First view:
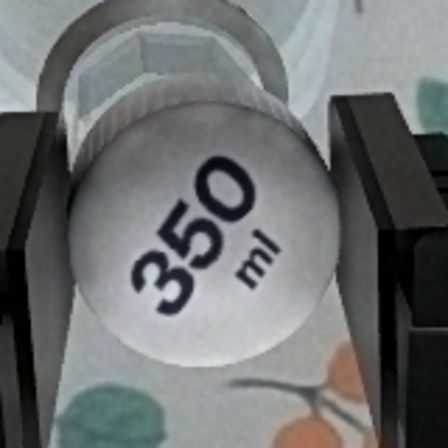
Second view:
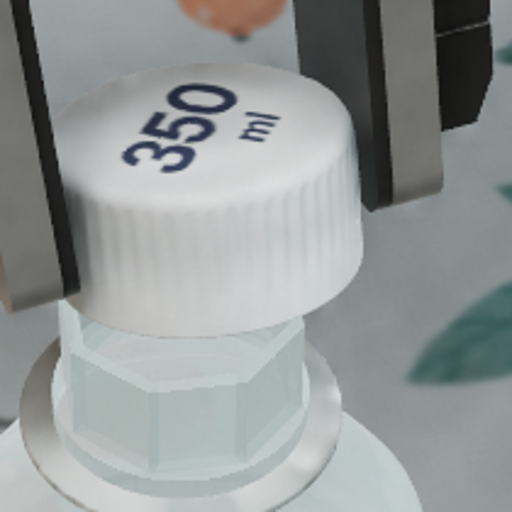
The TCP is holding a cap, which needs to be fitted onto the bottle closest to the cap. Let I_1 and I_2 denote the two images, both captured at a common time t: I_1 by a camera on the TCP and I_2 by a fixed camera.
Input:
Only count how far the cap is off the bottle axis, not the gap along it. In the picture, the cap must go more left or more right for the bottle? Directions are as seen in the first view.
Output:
More left
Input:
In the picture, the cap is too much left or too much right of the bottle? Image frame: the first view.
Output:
Too much right
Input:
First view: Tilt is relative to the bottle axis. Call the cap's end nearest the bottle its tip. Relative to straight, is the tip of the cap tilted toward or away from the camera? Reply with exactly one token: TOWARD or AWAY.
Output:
AWAY
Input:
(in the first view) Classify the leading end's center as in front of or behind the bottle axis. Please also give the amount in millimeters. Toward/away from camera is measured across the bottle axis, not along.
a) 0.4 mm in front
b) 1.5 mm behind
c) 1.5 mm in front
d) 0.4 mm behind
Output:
b
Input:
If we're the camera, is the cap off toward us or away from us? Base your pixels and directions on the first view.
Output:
away from us
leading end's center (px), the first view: [196, 197]
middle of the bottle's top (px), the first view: [171, 161]
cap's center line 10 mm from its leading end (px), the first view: [203, 225]
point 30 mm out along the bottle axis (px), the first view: [191, 316]
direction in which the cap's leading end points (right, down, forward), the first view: [-0.10, -0.13, 0.99]
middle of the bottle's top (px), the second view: [180, 305]
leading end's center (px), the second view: [208, 261]
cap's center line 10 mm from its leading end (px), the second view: [199, 168]
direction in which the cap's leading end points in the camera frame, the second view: [0.07, 0.85, 0.52]
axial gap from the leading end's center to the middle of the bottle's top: 6.3 mm
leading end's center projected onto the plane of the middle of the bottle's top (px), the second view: [208, 308]
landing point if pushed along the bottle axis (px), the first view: [192, 169]
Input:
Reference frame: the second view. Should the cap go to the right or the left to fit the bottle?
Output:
It should go to the left.
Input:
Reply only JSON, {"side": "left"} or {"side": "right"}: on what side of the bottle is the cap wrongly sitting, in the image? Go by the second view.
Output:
{"side": "right"}
